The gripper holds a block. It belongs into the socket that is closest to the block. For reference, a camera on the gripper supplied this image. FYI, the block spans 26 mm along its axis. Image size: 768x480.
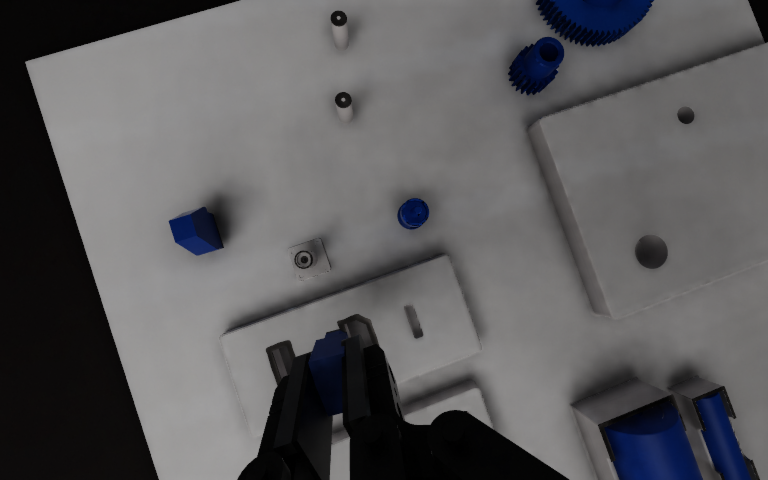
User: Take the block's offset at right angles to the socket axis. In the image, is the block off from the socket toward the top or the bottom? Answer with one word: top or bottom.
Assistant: top
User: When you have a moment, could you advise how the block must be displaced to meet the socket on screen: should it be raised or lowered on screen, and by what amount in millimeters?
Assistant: Lowered, 2.0 mm
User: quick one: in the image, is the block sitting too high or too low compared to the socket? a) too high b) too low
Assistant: a
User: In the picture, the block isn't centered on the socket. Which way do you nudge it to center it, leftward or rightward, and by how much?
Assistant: Rightward, 7.6 mm
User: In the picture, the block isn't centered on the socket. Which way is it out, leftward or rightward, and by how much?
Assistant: Leftward, 7.6 mm
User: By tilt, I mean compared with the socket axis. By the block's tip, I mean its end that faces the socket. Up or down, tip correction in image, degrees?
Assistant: Down 12°
